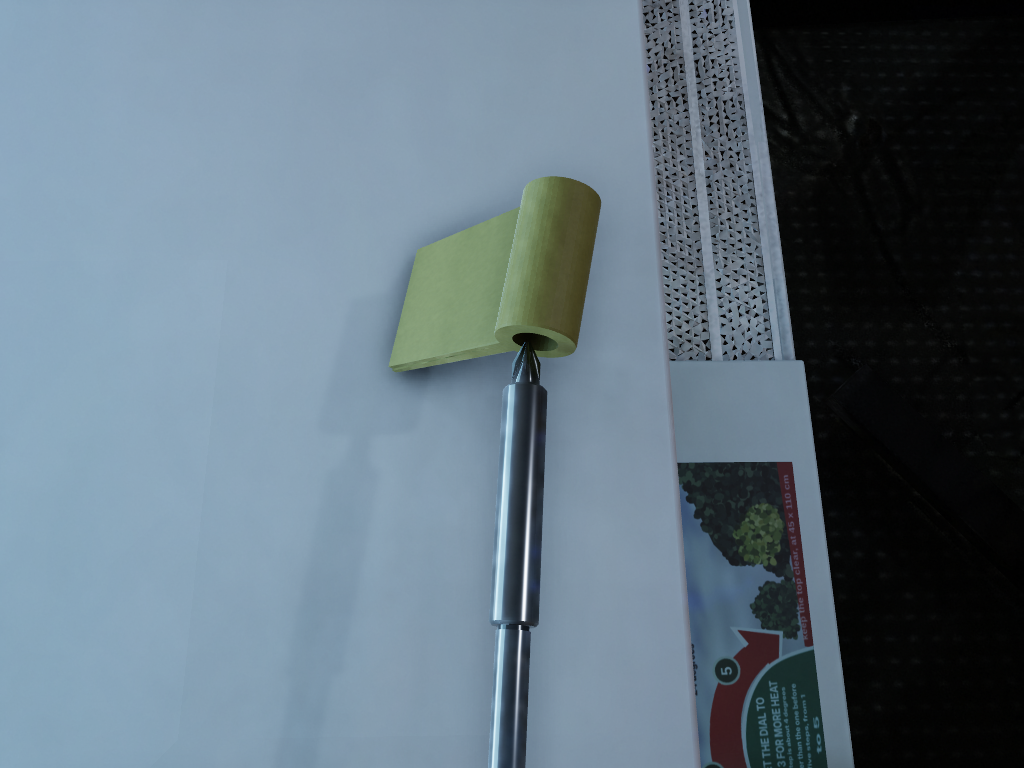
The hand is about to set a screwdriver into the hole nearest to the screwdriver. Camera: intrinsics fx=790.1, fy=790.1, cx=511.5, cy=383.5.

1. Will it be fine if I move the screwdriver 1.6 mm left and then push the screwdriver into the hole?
No. That move goes the wrong way. Tilt the screwdriver's back end 7° left and 5° away from the camera, pivoting on its leading end. Move the screwdriver 1.6 mm right. Then push it straight in.
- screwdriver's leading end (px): (527, 342)
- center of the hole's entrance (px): (535, 342)
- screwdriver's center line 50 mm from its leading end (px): (516, 577)
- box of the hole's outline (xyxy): [512, 332, 558, 351]
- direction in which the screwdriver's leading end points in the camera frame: [0.05, -0.92, 0.38]

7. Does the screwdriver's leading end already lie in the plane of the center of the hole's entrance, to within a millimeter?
yes
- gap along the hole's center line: 0.2 mm
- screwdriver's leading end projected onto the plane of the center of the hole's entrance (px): (527, 341)
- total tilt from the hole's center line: 9°
